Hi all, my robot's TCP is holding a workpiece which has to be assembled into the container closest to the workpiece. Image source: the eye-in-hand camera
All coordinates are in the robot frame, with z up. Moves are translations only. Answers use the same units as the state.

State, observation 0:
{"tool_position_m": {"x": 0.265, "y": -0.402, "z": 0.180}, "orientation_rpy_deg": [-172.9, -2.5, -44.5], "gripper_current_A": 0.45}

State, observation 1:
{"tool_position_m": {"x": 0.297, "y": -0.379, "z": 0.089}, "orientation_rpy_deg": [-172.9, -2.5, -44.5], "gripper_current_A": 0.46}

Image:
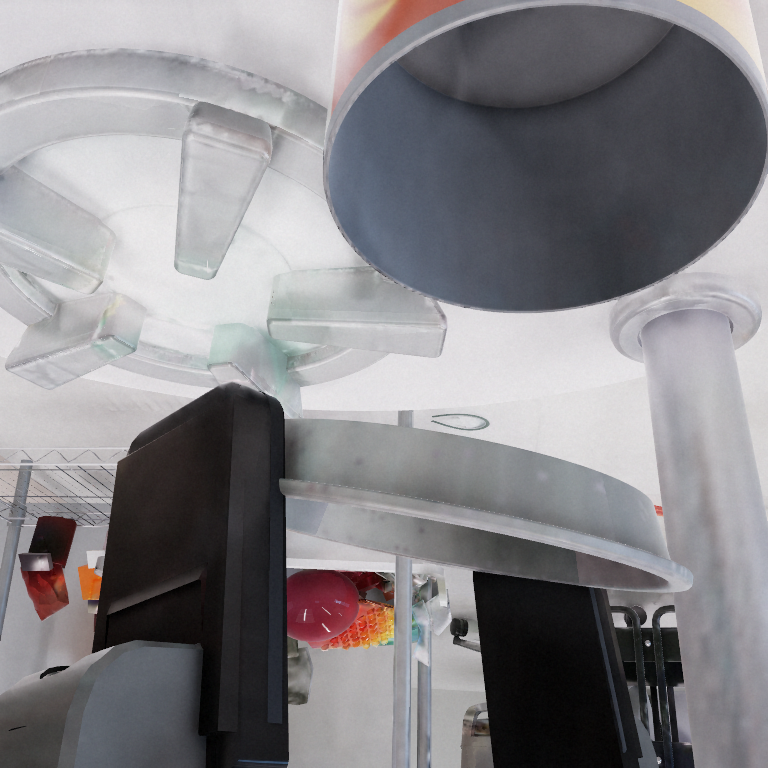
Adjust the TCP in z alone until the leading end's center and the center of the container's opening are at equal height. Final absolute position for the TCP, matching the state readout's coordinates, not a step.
{"x": 0.297, "y": -0.379, "z": 0.050}
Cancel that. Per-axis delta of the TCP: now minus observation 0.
{"x": 0.032, "y": 0.023, "z": -0.091}
